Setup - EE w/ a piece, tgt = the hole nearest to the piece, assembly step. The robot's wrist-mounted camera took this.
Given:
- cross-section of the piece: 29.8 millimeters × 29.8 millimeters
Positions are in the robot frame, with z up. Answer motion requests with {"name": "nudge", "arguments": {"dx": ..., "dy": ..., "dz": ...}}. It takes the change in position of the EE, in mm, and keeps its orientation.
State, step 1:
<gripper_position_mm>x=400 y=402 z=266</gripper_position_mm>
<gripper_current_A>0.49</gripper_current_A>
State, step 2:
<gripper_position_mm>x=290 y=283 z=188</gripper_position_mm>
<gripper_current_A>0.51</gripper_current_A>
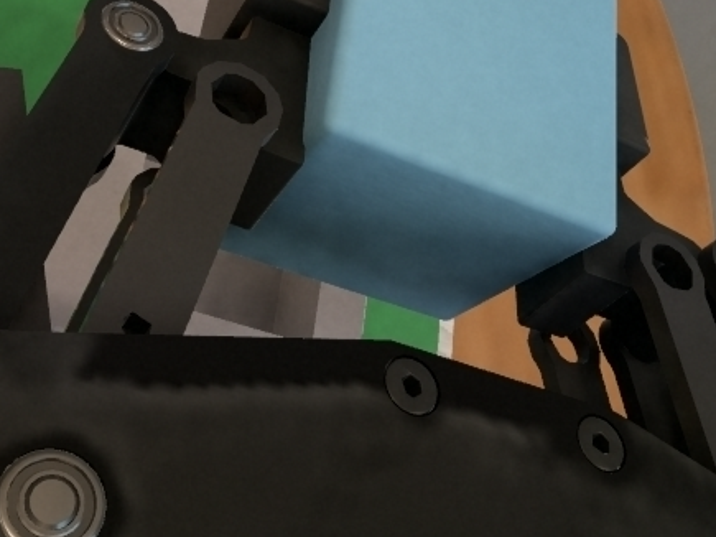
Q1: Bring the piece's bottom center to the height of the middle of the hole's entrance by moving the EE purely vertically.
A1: {"name": "nudge", "arguments": {"dx": 0, "dy": 0, "dz": -43}}
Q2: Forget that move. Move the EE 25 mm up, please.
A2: {"name": "nudge", "arguments": {"dx": 0, "dy": 0, "dz": 25}}
